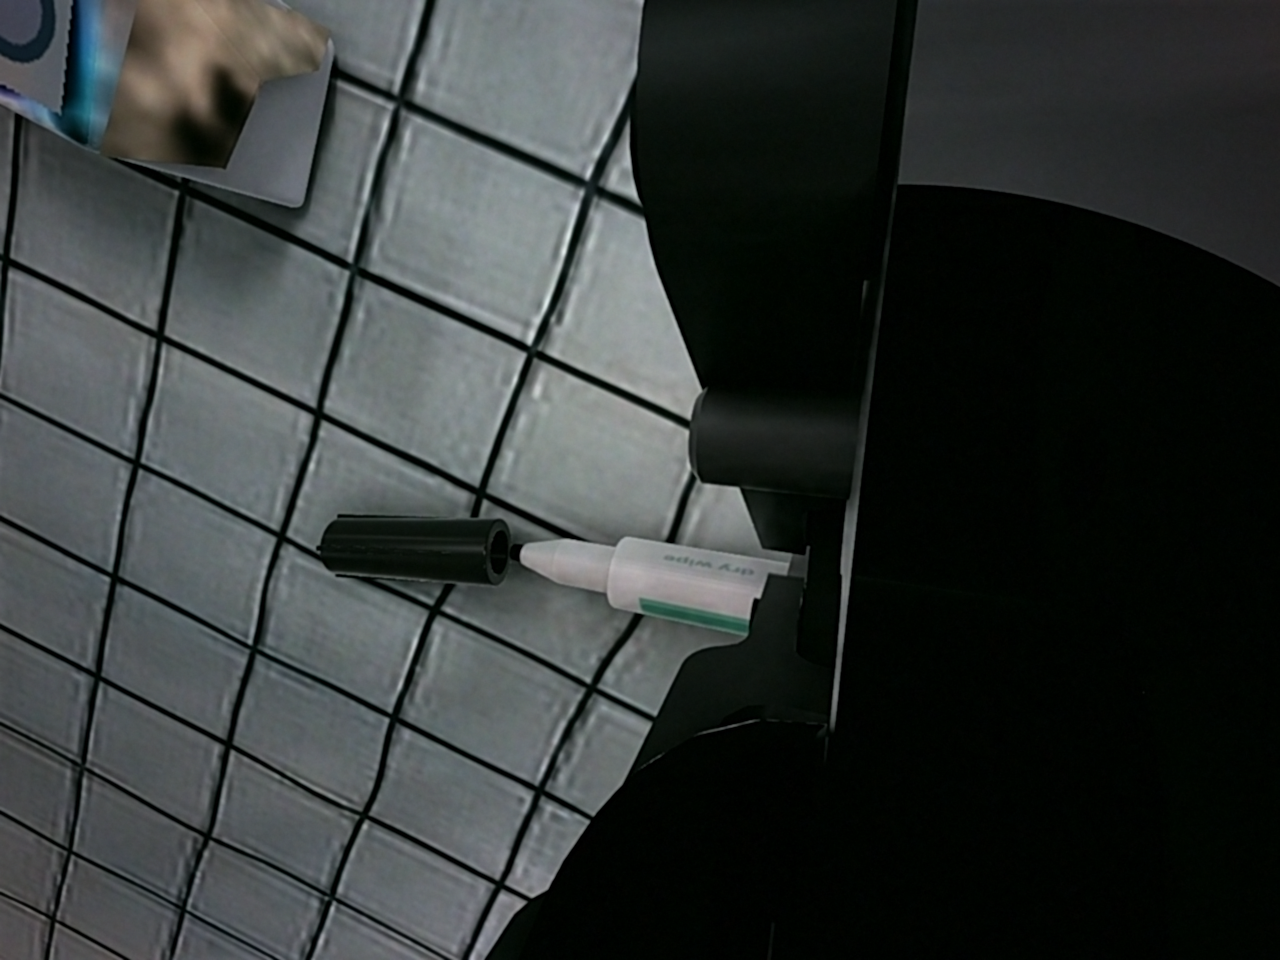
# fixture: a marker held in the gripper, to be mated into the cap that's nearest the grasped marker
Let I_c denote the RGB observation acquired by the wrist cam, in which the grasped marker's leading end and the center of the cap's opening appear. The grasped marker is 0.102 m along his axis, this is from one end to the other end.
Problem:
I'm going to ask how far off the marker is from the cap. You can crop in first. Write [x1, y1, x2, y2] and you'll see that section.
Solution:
[470, 480, 640, 650]
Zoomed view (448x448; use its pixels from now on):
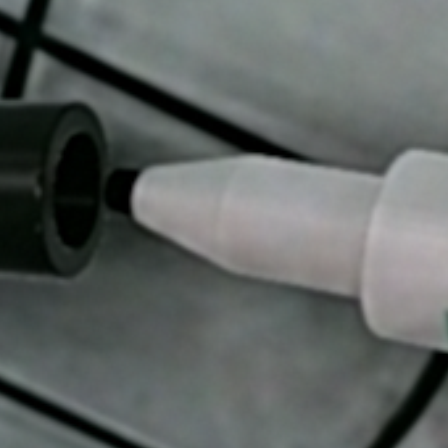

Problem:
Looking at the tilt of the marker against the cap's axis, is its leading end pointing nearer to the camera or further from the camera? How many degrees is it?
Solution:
11° further

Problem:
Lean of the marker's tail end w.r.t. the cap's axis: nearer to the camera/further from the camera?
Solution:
nearer

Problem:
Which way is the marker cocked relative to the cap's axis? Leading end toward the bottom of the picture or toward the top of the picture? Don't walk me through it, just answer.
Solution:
up

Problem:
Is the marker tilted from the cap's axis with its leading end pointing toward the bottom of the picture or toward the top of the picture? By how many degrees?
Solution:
7° up
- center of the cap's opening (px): (78, 190)
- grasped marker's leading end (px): (115, 189)
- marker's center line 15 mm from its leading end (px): (266, 217)
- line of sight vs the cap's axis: 67°
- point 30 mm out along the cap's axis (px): (410, 204)
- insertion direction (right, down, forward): [-0.99, -0.02, 0.17]
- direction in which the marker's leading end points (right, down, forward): [-0.93, -0.12, 0.36]
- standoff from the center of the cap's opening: 3.6 mm
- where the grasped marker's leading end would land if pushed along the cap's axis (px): (77, 187)
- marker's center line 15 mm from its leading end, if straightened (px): (280, 195)
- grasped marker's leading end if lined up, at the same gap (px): (116, 191)
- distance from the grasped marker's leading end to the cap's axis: 0.3 mm
